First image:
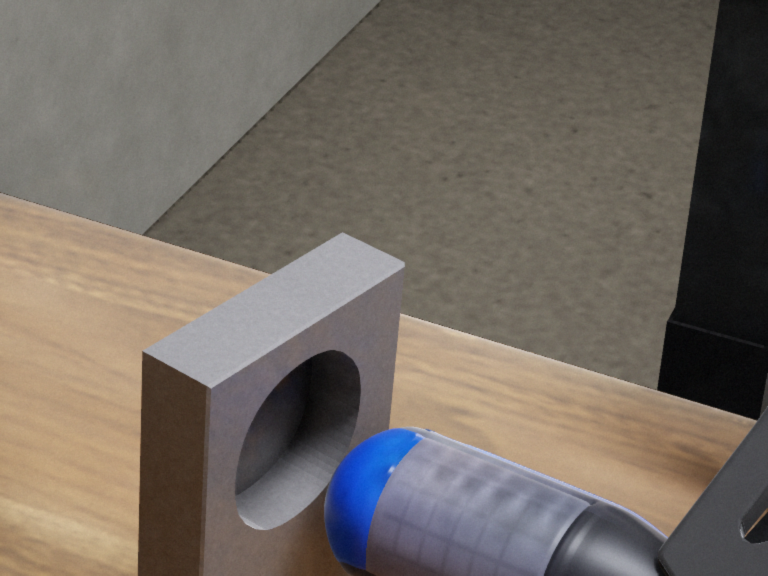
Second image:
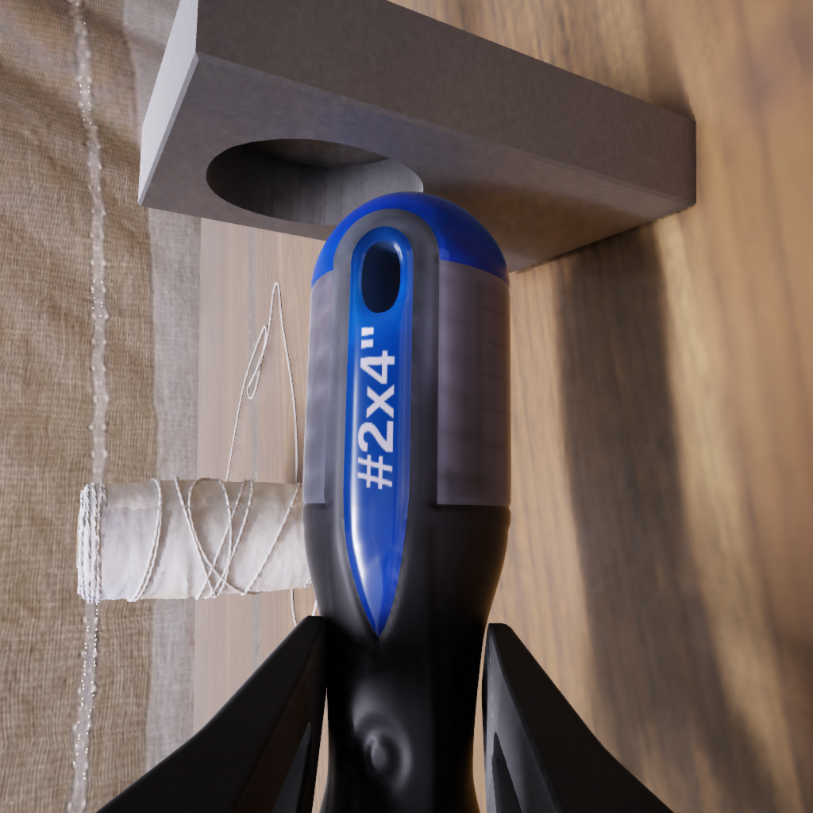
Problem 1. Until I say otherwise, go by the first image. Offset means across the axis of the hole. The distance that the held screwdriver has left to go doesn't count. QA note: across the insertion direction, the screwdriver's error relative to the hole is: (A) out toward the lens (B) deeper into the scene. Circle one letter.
B
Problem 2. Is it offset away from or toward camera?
Away
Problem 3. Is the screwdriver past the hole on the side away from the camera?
Yes
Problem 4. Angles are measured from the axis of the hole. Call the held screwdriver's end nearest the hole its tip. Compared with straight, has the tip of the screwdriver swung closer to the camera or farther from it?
closer
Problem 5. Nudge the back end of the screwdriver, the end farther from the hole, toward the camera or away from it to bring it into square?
Toward the camera
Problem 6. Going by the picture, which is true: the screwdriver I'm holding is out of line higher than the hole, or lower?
lower
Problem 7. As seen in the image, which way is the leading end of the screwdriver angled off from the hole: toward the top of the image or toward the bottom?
bottom
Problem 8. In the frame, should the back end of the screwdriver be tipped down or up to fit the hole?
down
